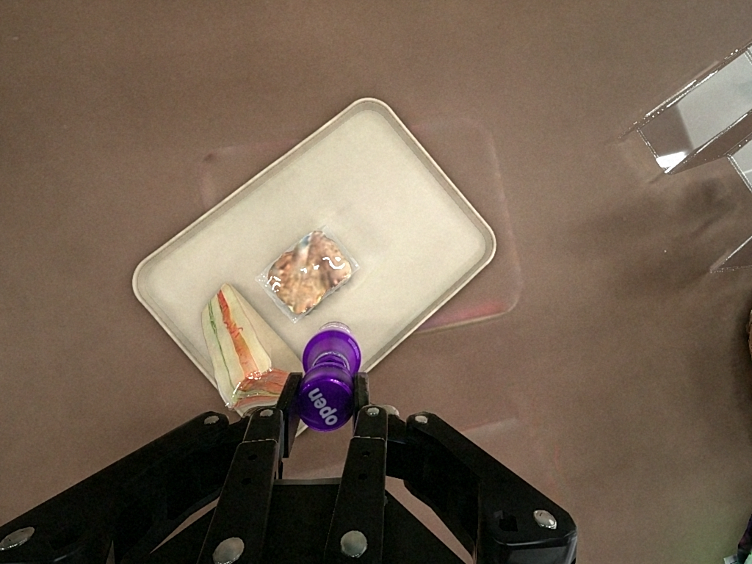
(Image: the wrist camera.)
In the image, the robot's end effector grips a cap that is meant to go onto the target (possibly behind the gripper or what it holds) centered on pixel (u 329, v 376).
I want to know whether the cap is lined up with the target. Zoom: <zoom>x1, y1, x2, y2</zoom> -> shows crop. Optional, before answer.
<zoom>290, 340, 390, 440</zoom>
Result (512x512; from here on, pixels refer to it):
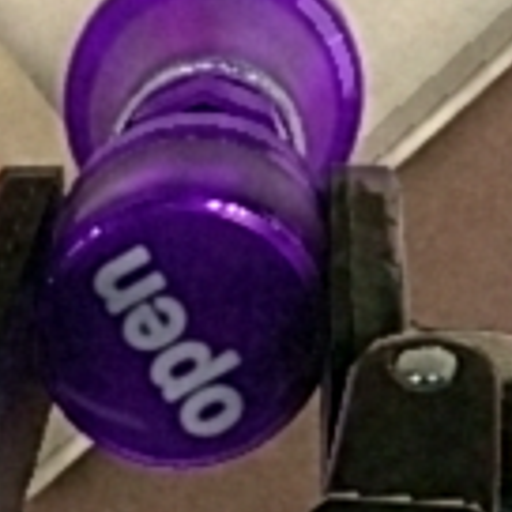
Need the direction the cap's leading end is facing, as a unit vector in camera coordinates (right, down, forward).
[-0.07, -0.13, 0.99]
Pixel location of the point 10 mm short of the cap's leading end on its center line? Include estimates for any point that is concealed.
(189, 296)
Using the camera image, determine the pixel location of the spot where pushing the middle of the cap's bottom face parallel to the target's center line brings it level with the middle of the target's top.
(207, 175)
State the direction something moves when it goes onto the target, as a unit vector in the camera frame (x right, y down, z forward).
[-0.12, 0.07, 0.99]
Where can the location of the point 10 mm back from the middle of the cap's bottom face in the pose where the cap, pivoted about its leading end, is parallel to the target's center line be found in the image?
(194, 276)
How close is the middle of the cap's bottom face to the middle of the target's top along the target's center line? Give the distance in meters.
Can't tell exactly when looking along the axis: about 0.0210 to 0.0420 m. A side view would help.
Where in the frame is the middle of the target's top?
(203, 189)
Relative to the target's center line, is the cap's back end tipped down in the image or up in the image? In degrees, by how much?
11° down
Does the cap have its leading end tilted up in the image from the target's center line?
Yes
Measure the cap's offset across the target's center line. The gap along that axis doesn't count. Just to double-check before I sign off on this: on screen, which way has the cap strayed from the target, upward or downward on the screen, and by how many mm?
Upward, 1.7 mm
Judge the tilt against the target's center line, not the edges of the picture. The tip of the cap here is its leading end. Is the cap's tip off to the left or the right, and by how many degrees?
The right, 3°
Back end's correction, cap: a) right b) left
a
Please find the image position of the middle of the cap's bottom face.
(197, 247)
